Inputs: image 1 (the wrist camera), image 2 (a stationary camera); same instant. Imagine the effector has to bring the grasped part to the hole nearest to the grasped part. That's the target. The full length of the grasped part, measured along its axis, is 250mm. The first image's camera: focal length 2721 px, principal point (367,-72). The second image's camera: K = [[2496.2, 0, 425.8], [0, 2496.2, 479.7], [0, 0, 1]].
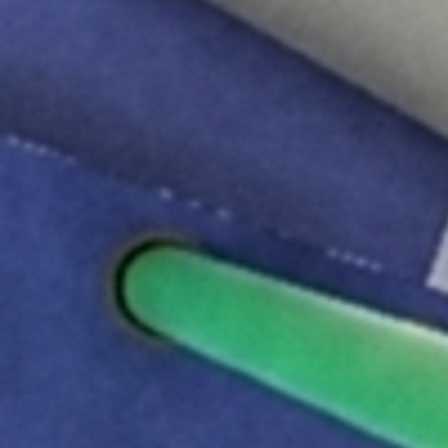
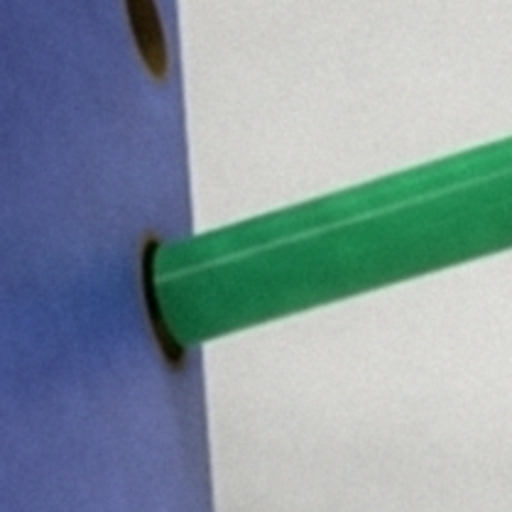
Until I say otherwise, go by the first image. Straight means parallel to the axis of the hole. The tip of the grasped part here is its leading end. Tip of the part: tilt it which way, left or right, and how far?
1.8° to the left

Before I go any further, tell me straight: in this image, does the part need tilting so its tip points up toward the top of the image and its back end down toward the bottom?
No
